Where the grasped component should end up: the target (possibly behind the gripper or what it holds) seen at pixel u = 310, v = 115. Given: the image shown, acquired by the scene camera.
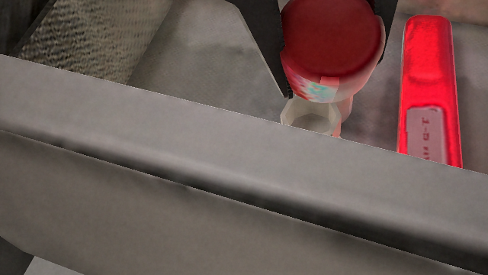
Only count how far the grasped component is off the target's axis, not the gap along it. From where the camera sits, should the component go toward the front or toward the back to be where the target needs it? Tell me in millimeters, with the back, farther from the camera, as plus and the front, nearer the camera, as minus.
+6.5 mm
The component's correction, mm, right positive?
-3.6 mm
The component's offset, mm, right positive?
3.6 mm
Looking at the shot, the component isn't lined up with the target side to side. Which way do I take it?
Left
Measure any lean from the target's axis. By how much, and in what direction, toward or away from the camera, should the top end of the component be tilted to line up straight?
15° away from the camera
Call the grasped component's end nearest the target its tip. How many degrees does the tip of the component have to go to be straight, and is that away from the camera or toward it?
15°, toward the camera
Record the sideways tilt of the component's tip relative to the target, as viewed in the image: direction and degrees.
Left, 6°
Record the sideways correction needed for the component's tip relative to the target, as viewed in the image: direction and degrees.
Right, 6°
